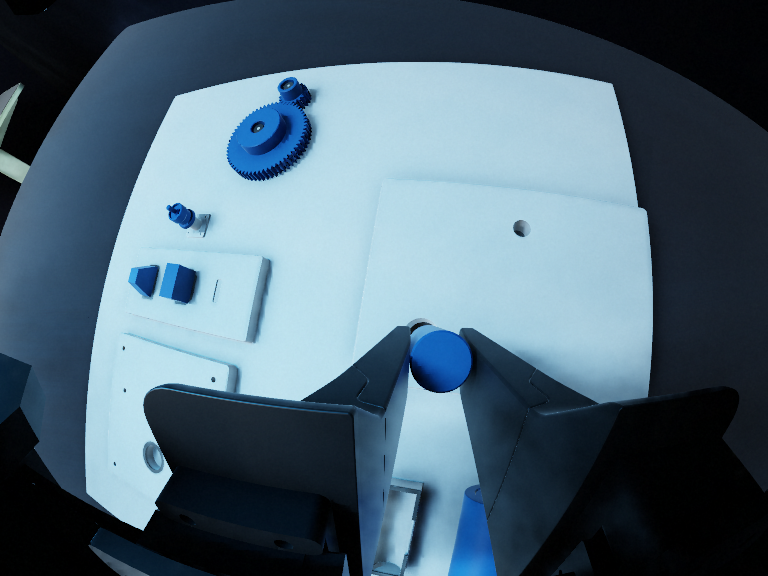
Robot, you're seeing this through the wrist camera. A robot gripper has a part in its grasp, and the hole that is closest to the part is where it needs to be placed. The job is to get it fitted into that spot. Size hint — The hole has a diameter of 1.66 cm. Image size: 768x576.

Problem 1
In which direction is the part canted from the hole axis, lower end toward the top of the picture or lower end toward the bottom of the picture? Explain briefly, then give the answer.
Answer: Lower end at (428, 345)
30 mm back along its center line: (435, 353)
If it were straight, that would be at (422, 339)
The difference has a component of 14.9 px toward the bottom of the picture
At about 3.33 px/mm, that's 14.9 / 3.33 = 4.5 mm
Its back end leans asin(4.5 / 30) = 9° that way, so its lower end points toward the top of the picture
Final answer: Up

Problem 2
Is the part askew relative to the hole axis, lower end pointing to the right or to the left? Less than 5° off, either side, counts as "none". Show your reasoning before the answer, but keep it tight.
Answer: Lower end at (428, 345)
30 mm back along its center line: (435, 353)
If it were straight, that would be at (422, 339)
The difference has a component of 12.2 px to the right
At about 3.34 px/mm, that's 12.2 / 3.34 = 3.7 mm
Its back end leans asin(3.7 / 30) = 7° that way, so its lower end points to the left
Final answer: Left

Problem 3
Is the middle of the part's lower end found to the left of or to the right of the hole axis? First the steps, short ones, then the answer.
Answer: Lower end at (428, 345), hole at (421, 336)
Gap along the axis ≈ 27.4 mm
Pushed straight in, it lands at (431, 349)
Its miss has a component of 10.7 px to the right
Scale that way ≈ 2.16 px/mm
Offset = 10.7 / 2.16 = 5.0 mm
Final answer: Right

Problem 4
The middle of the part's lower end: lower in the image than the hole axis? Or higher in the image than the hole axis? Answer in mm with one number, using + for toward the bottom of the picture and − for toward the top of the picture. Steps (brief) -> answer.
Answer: Lower end at (428, 345), hole at (421, 336)
Gap along the axis ≈ 27.4 mm
Pushed straight in, it lands at (431, 349)
Its miss has a component of 13.3 px toward the bottom of the picture
Scale that way ≈ 2.15 px/mm
Offset = 13.3 / 2.15 = 6.2 mm
Final answer: 6.2
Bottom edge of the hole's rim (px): (421, 354)
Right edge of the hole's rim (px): (439, 335)
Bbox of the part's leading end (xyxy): [408, 325, 448, 365]
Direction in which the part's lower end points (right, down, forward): [0.06, 0.08, 1.00]
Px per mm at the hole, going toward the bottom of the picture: 2.1
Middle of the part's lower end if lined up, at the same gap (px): (415, 329)
